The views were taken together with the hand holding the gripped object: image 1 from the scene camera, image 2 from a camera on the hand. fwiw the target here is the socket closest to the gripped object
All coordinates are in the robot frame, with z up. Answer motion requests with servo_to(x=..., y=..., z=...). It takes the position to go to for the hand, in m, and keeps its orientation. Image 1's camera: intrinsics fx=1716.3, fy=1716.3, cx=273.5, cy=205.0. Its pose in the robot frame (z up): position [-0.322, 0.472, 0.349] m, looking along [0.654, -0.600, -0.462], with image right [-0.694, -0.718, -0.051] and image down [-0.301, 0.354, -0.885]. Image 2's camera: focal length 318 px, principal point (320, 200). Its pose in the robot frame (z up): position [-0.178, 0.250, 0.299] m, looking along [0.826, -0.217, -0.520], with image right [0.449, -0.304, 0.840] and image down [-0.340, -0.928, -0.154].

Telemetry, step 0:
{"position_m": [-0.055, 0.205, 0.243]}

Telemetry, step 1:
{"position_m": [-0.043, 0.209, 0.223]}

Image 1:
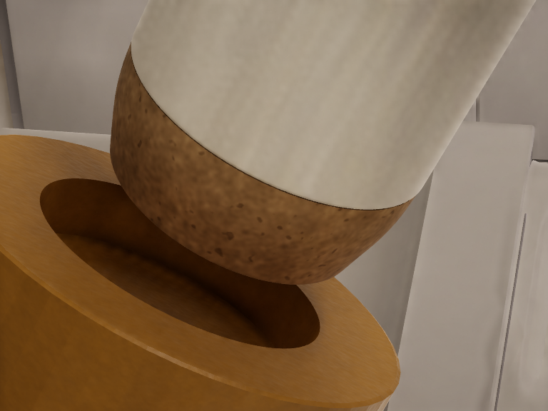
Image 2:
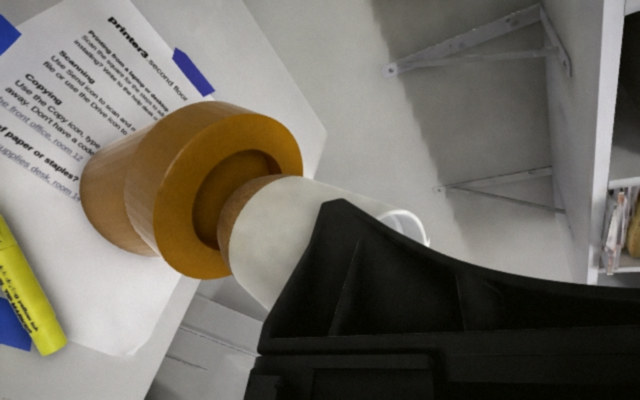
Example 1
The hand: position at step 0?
[-0.055, 0.205, 0.243]

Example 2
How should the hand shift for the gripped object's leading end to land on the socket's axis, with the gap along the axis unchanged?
servo_to(x=-0.047, y=0.219, z=0.227)
